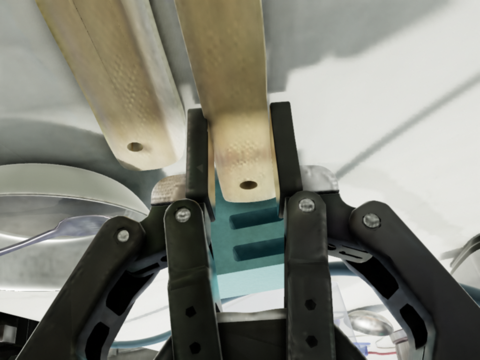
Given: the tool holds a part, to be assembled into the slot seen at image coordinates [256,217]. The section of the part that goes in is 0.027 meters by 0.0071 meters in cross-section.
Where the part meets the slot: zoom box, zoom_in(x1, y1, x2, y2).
zoom_in(150, 80, 330, 260)
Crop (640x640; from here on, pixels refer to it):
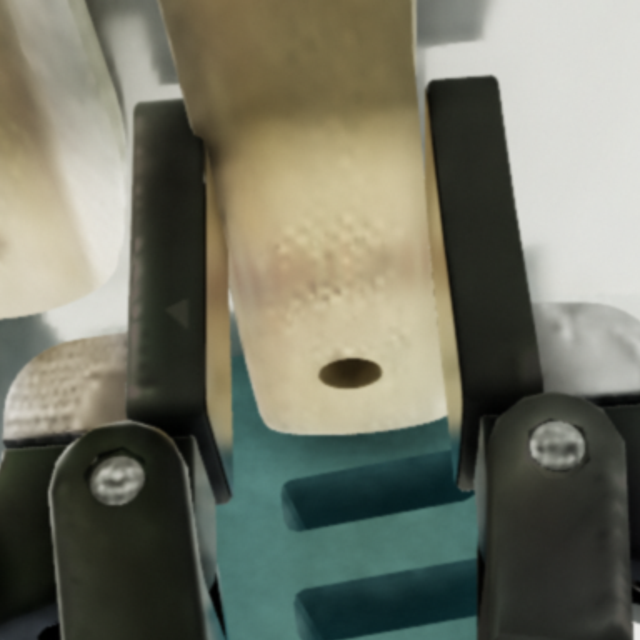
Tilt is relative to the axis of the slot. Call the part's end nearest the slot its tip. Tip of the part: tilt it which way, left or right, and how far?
5° to the right
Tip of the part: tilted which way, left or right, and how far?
5° to the left
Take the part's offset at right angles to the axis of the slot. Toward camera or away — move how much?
8.0 mm toward the camera.
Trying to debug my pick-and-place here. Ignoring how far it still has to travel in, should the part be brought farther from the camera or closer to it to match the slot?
Closer
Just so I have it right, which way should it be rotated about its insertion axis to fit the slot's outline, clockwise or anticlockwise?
Anticlockwise
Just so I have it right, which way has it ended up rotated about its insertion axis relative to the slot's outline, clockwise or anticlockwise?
Clockwise
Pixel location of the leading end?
(362, 415)
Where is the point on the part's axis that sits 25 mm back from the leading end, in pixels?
(348, 326)
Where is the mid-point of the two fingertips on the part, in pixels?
(319, 143)
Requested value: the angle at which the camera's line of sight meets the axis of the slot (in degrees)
24°
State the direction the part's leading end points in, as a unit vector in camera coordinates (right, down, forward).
[0.09, 0.48, 0.87]
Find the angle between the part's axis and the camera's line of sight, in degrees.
27°
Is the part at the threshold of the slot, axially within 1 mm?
No
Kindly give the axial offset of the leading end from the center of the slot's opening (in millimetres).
7.7 mm
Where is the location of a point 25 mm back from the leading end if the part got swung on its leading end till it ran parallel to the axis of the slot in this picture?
(331, 330)
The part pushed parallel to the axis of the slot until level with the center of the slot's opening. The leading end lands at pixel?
(370, 438)
